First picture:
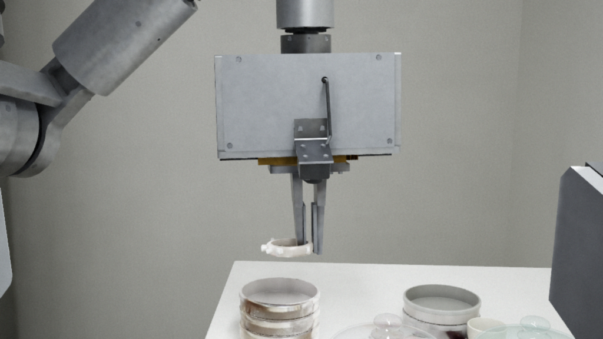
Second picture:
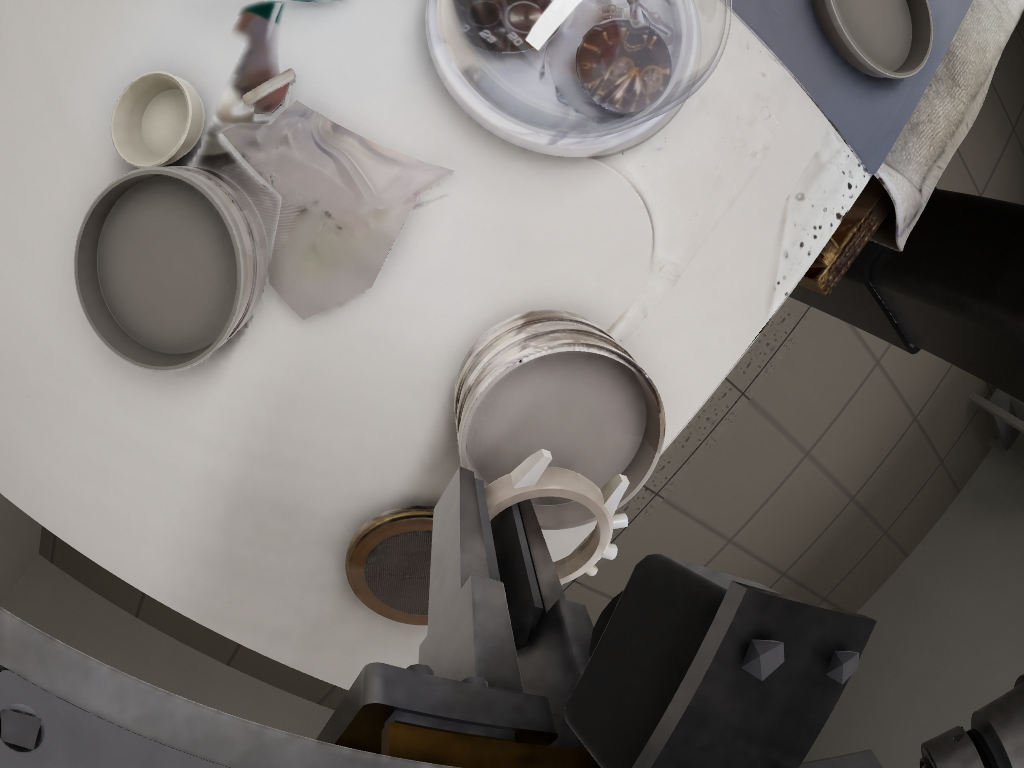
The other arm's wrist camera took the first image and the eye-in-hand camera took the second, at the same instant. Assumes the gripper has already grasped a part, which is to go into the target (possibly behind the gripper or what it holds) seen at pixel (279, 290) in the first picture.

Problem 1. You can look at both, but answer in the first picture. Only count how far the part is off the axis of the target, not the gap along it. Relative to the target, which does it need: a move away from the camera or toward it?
toward

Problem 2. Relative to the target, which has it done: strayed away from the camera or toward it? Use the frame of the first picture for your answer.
away

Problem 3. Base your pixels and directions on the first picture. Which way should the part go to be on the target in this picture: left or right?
left

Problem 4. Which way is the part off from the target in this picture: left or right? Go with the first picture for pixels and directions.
right

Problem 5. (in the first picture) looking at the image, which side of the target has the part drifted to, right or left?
right

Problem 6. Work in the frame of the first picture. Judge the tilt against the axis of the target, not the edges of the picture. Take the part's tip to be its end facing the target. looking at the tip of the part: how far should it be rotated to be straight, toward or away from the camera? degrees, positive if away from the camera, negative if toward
+4°

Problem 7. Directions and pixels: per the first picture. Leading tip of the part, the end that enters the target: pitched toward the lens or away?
Toward the lens

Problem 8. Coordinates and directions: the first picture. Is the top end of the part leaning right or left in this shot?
Left.

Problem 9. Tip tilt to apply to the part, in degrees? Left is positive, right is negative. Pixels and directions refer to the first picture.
+2°

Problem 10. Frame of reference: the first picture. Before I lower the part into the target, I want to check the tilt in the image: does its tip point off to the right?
Yes
